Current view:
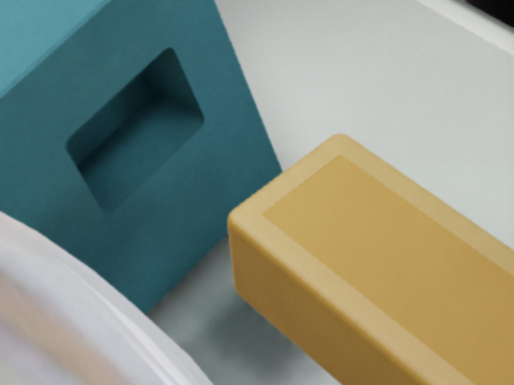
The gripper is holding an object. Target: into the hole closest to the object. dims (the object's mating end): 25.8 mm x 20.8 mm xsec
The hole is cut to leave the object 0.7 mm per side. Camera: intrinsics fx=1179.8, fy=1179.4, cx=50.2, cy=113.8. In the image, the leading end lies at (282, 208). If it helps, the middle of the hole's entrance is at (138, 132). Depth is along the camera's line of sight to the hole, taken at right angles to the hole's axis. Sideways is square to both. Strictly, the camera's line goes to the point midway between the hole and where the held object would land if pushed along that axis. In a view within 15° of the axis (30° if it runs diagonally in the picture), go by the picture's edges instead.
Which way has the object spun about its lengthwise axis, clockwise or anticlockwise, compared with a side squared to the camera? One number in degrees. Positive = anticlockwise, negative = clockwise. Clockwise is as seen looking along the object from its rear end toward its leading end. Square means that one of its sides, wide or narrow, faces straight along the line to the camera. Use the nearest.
-27.7
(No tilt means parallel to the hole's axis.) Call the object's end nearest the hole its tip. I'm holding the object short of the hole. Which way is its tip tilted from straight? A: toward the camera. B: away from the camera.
A
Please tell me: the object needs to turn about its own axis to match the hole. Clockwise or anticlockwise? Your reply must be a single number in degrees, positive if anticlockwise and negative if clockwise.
+8.8
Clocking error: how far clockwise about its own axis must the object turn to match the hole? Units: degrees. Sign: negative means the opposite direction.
-8.8
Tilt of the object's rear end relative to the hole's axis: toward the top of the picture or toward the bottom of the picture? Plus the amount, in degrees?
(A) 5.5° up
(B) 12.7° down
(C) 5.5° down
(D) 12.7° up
C
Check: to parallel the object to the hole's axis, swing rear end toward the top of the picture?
Yes
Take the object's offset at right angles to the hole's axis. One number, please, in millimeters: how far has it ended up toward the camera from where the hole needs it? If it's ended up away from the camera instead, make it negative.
-2 mm
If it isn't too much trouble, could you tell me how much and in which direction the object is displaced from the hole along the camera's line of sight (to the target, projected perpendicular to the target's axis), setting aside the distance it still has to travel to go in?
2 mm away from the camera
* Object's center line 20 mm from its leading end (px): (376, 282)
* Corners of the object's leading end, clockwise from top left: (220, 213), (337, 125), (336, 204), (229, 289)
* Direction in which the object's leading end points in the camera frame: [-0.60, -0.51, 0.62]
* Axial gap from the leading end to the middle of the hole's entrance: 34 mm
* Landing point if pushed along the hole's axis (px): (149, 126)
